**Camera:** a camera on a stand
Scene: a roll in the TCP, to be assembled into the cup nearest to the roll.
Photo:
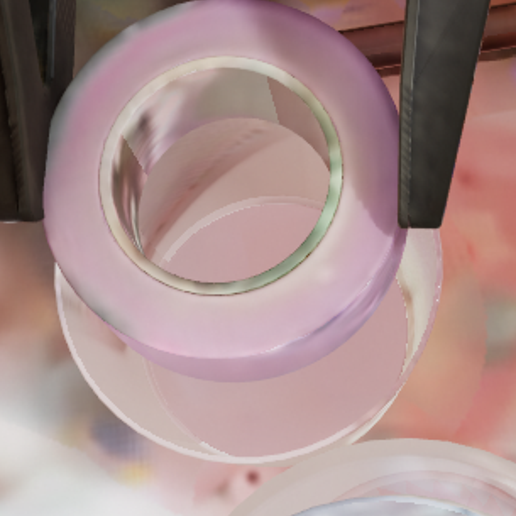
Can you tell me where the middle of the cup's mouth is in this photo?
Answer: (244, 269)
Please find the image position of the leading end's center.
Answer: (237, 215)
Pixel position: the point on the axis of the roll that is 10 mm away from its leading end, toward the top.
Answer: (227, 192)
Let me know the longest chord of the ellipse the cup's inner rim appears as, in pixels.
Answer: 380
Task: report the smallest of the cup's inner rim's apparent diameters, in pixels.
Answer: 367
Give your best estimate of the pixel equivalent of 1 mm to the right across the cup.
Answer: 7.1
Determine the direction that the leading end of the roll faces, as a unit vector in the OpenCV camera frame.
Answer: [0.15, 0.12, 0.98]
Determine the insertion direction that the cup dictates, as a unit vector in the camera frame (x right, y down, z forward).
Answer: [0.13, 0.09, 0.99]
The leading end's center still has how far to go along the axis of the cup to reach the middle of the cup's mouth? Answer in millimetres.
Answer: Can't tell exactly when looking along the axis: roughly 13 to 36 mm. A side view would help.
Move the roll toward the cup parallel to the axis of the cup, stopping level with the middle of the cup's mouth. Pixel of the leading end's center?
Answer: (255, 256)
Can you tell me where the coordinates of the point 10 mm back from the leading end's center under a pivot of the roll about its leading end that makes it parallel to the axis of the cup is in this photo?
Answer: (228, 194)
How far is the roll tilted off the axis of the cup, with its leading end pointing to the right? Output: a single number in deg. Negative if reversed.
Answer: 0.8
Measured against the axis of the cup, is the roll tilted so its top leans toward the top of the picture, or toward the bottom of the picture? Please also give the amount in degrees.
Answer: 1.9° up
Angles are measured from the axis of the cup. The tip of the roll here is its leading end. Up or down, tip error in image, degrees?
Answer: Down 1.9°
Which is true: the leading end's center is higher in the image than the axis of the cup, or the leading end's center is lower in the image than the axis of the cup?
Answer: higher
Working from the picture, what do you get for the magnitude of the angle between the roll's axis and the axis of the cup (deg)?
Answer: 2.1
